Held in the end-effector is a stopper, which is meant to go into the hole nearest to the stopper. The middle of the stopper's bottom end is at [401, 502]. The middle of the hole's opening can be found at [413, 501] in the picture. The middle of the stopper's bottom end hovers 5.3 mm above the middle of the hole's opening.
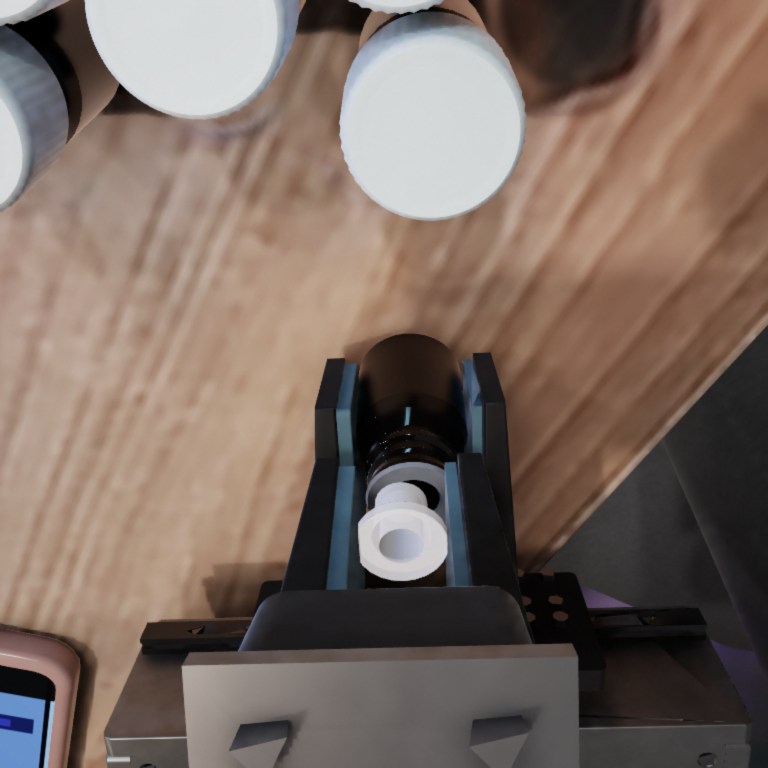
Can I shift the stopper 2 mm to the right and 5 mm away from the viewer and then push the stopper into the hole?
No. Swing the stopper's tail end 4.5 deg away from the viewer, pivoting on its leading end. Then make that move, and guide it straight in.
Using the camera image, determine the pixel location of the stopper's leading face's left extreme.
[374, 503]
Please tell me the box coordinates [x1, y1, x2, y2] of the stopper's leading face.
[374, 481, 427, 523]
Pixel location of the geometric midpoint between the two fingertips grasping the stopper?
[401, 523]
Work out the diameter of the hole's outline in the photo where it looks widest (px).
54
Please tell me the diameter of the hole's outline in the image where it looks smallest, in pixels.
39
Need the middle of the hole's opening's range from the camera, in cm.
16.3 cm
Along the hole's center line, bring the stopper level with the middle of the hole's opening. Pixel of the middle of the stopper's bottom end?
[400, 484]
